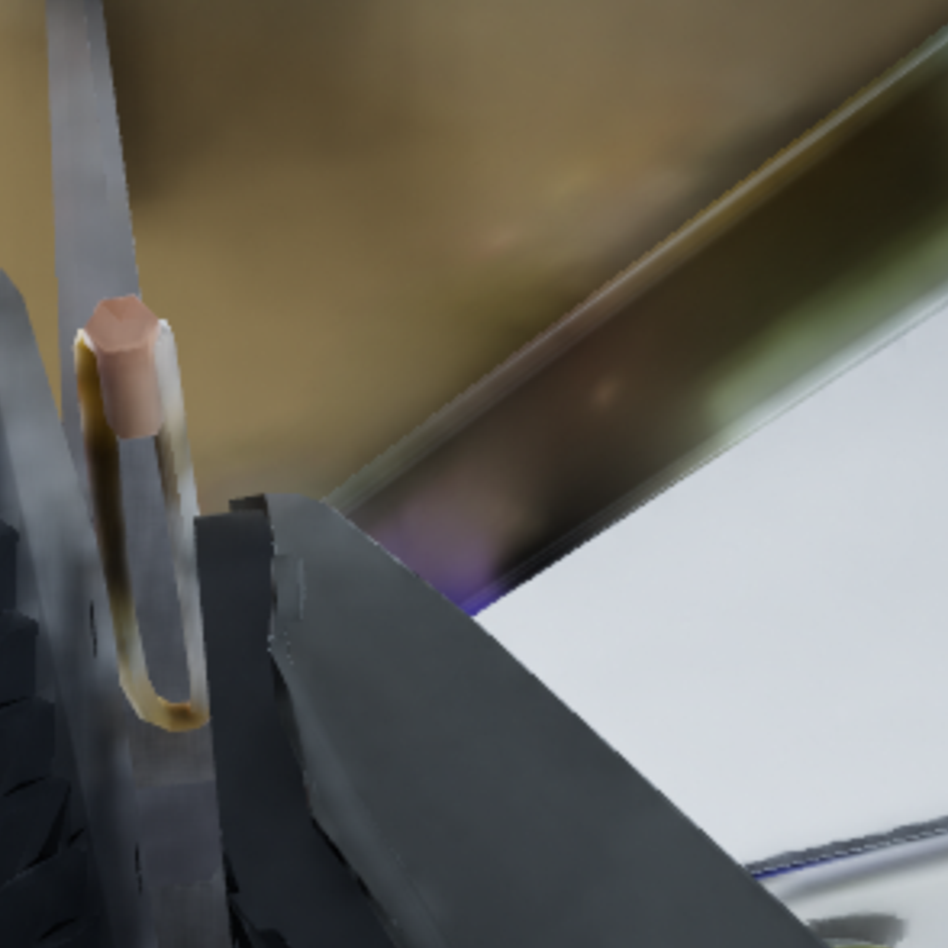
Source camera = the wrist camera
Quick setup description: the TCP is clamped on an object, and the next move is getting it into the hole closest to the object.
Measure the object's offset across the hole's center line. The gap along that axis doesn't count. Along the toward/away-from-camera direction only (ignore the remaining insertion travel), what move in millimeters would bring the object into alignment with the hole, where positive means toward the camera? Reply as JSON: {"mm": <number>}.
{"mm": 4.1}
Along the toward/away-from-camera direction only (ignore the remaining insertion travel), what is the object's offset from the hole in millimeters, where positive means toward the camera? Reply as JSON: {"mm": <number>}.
{"mm": -4.1}
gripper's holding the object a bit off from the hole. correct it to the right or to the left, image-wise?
to the left
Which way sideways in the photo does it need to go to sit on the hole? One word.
left
